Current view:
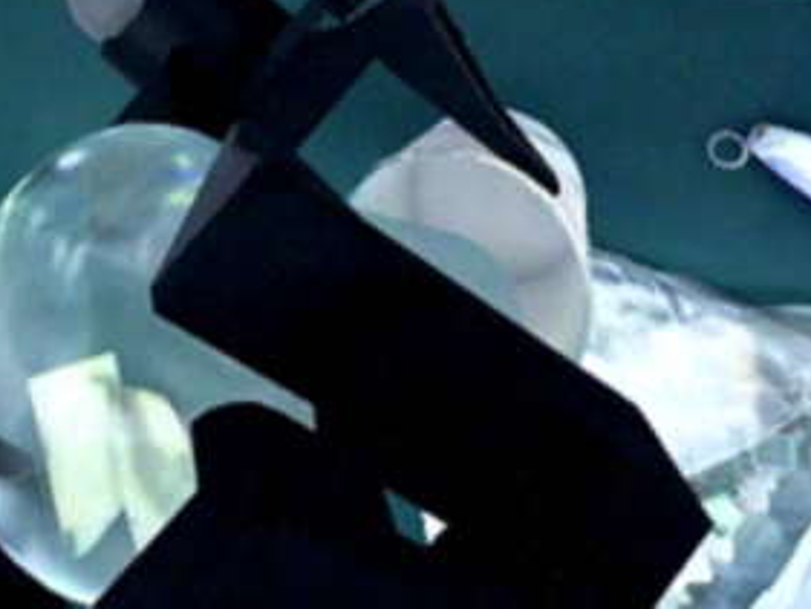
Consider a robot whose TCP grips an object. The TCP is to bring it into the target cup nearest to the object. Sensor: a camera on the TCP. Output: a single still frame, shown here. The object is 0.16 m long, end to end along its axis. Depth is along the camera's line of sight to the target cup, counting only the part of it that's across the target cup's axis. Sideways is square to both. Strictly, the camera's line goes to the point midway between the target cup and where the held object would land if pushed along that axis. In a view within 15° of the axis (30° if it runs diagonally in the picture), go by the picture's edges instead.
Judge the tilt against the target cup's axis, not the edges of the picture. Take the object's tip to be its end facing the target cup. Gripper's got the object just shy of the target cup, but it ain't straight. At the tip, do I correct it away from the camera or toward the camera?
Toward
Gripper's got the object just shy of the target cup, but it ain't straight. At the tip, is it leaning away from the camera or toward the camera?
Away
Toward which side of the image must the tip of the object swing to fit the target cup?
Left
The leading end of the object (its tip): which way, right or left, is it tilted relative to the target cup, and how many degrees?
Right, 22°
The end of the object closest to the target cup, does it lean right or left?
It leans right.
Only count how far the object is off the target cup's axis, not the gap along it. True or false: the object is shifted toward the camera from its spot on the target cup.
False
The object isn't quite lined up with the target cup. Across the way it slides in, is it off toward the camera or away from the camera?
away
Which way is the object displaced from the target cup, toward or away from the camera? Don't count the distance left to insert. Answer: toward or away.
away
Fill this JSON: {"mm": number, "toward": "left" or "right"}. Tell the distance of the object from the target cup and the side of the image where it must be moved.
{"mm": 2.6, "toward": "left"}
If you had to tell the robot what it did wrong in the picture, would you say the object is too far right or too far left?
I'd say it's too far right.
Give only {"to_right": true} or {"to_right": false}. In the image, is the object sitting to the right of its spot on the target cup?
{"to_right": true}
